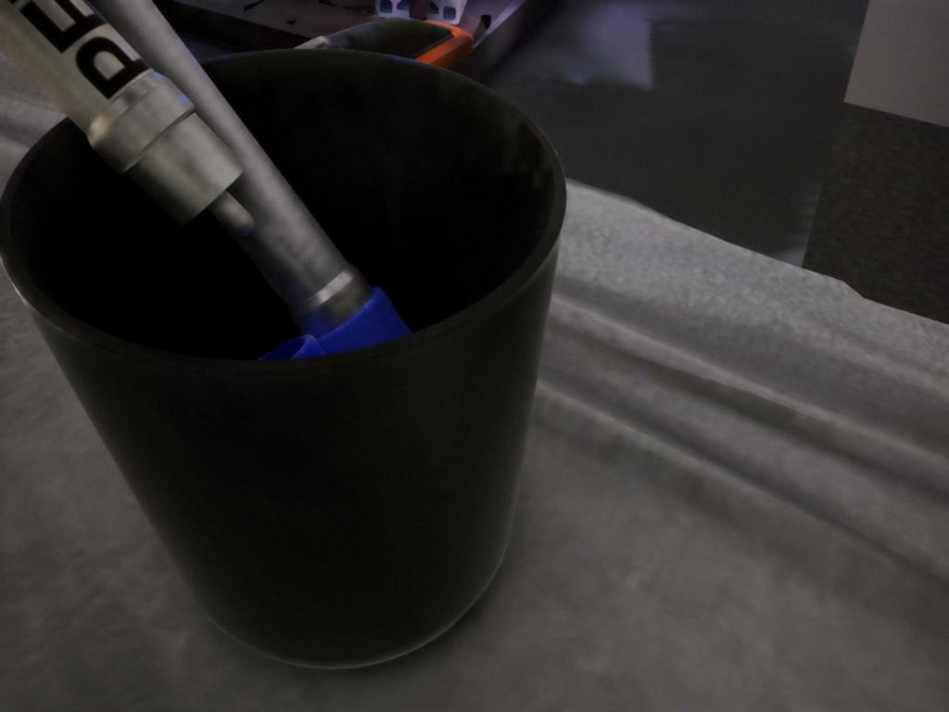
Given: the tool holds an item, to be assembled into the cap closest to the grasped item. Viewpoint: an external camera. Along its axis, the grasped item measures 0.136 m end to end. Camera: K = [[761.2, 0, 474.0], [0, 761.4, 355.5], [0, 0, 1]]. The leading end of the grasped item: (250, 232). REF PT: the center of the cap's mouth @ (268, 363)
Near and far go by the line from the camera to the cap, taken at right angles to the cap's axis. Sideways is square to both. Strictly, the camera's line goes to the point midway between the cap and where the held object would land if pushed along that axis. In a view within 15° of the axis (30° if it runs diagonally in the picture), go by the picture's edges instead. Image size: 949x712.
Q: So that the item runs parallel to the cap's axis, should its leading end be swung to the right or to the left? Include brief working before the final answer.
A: Leading end at (250, 232)
30 mm back along its center line: (97, 79)
If it were straight, that would be at (128, 59)
The difference has a component of 37.0 px to the left
At about 6.96 px/mm, that's 37.0 / 6.96 = 5.3 mm
Its rear end leans asin(5.3 / 30) = 10° that way, so its leading end points to the right
Answer: Left
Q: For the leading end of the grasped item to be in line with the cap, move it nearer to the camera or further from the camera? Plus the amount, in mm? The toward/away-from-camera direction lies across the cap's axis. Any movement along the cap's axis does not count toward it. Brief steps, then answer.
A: Leading end at (250, 232), cap at (268, 363)
Gap along the axis ≈ 20.3 mm
Pushed straight in, it lands at (321, 335)
Its miss has a component of 6.4 px nearer to the camera
Scale that way ≈ 1.21 px/mm
Offset = 6.4 / 1.21 = 5.3 mm
Answer: Further, 5.3 mm
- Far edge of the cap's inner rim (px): (264, 356)
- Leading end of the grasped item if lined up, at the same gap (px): (195, 265)
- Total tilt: 10 deg
